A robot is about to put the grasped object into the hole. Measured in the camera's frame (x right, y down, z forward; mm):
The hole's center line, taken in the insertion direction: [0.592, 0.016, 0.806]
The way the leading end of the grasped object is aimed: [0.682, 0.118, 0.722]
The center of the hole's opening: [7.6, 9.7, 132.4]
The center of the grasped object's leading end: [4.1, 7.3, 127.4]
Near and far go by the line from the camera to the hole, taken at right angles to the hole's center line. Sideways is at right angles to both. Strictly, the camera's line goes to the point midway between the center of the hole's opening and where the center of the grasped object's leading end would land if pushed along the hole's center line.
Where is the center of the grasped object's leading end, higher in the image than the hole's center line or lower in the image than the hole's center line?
Higher
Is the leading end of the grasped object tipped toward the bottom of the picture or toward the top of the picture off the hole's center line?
Down
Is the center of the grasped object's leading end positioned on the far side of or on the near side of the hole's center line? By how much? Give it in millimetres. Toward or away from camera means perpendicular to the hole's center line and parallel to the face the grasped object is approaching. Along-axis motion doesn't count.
Near side, 0.4 mm
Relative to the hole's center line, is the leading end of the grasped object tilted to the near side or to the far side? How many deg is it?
Near side, 6°
